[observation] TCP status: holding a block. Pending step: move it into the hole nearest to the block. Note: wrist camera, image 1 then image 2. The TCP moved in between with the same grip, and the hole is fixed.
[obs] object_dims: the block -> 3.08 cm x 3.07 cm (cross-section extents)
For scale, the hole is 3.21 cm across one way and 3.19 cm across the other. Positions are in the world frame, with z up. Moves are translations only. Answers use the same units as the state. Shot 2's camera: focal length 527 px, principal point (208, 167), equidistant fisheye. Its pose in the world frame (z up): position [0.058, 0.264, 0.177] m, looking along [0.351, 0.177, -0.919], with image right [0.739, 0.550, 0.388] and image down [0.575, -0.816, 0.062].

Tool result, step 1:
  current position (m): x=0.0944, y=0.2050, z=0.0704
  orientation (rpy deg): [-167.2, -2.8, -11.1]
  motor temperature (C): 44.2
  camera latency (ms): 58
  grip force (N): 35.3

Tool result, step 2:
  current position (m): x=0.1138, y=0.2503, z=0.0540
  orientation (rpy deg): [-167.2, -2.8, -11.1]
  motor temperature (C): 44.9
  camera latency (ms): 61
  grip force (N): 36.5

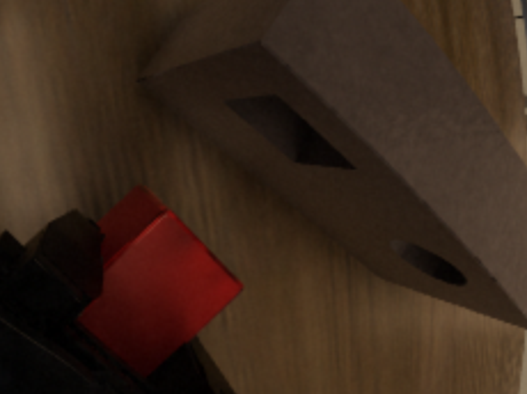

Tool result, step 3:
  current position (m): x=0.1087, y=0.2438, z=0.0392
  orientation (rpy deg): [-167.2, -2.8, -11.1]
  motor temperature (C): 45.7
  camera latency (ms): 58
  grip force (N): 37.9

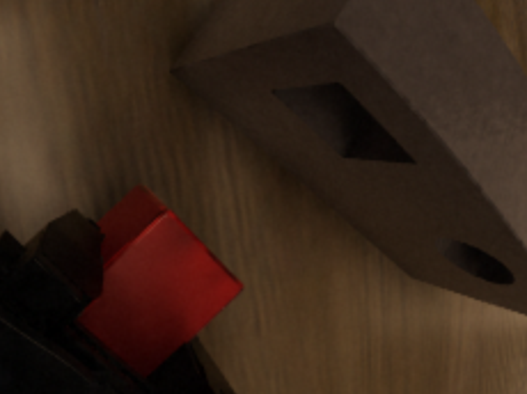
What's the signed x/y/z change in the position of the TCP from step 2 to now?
x=-0.0051, y=-0.0065, z=-0.0148
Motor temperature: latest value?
45.7 C
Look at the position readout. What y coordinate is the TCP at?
0.2438 m
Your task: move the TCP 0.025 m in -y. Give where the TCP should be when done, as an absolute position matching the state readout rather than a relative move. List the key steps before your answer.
Now at x=0.1087, y=0.2438, z=0.0392
Move by x=0.0000, y=-0.0250, z=0.0000
x: 0.1087 + 0.0000 = 0.1087
y: 0.2438 - 0.0250 = 0.2188
z: 0.0392 + 0.0000 = 0.0392
Answer: x=0.1087, y=0.2188, z=0.0392
